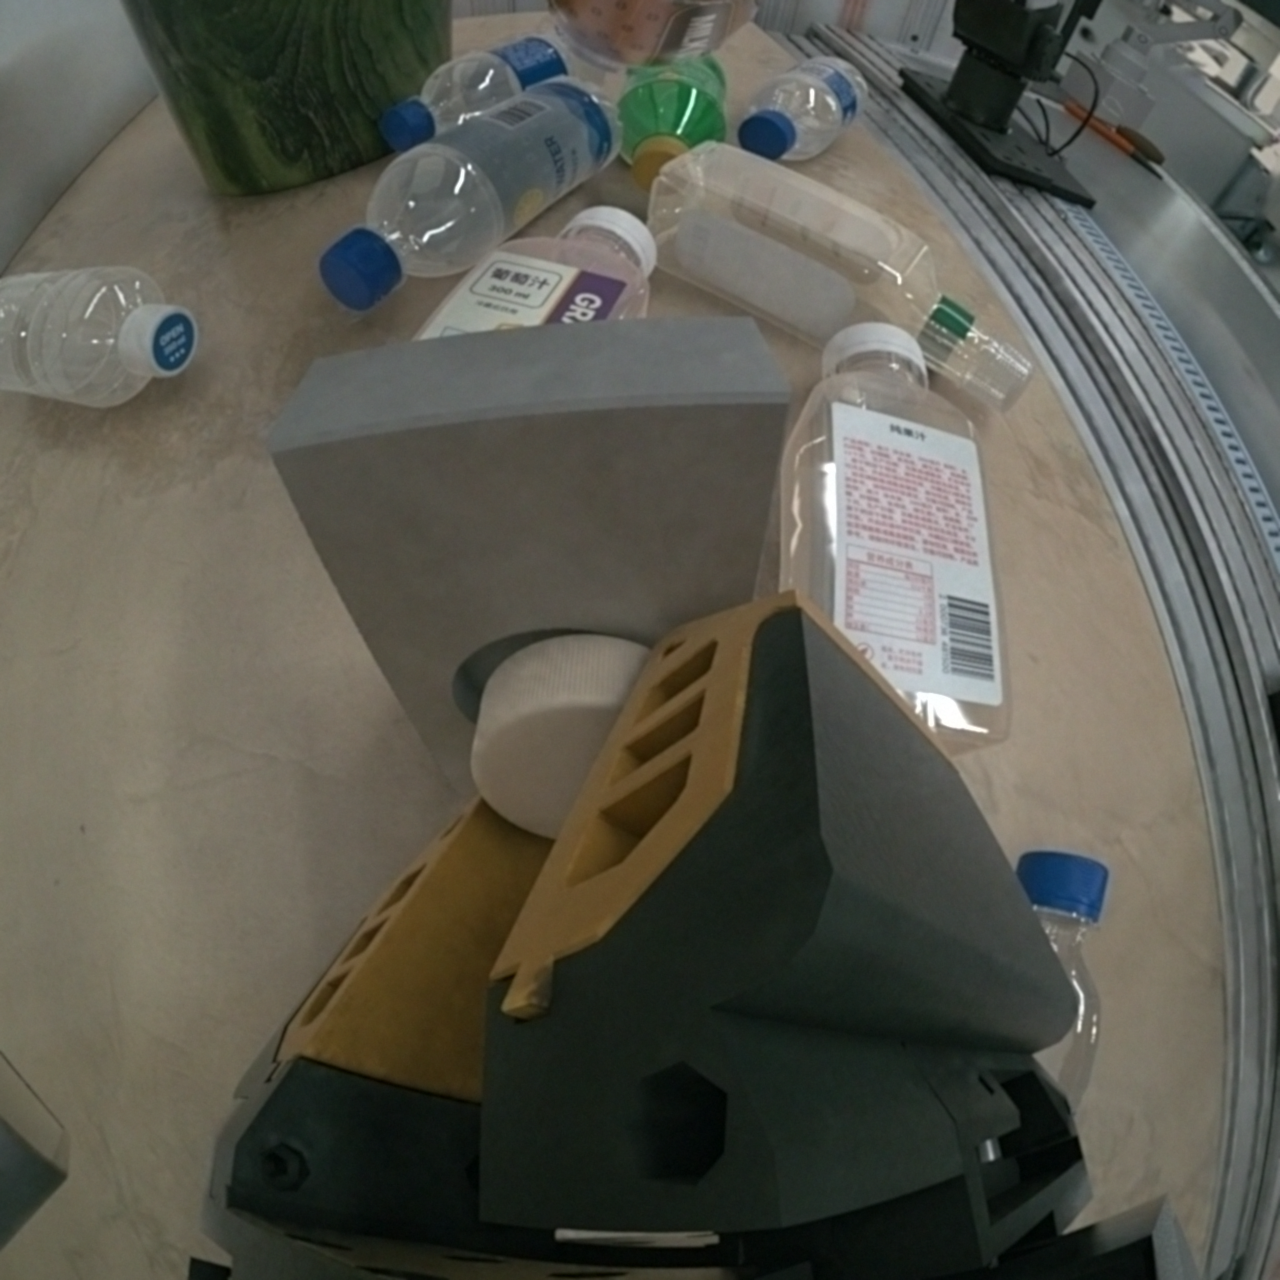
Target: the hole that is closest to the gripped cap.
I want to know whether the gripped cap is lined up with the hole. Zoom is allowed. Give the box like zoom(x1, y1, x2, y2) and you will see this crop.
zoom(410, 520, 840, 950)
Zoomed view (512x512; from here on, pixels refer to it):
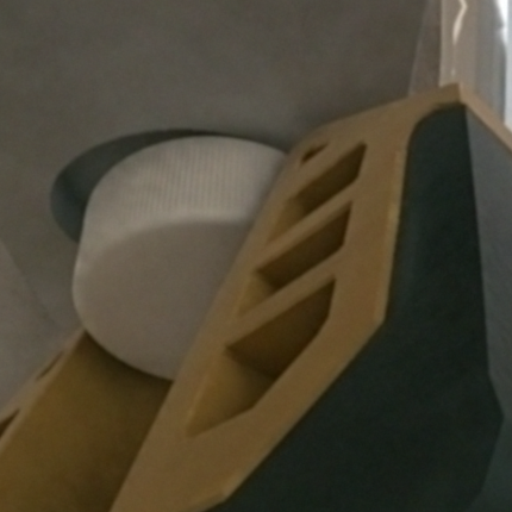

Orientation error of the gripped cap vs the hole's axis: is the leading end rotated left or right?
right

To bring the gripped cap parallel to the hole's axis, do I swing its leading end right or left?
left

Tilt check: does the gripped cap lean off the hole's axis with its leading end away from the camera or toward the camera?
away

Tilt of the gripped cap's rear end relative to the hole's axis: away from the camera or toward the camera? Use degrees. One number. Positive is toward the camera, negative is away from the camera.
13

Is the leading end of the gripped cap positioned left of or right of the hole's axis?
right

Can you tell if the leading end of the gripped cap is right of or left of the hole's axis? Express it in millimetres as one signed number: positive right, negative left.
4.8
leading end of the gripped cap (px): [214, 236]
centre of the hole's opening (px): [178, 209]
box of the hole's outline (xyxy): [49, 129, 308, 269]
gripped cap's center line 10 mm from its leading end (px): [211, 292]
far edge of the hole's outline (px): [183, 269]
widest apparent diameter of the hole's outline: 259 px
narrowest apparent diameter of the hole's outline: 139 px
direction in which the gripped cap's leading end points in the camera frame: [-0.01, -0.63, 0.77]
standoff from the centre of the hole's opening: 4.4 mm
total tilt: 14°
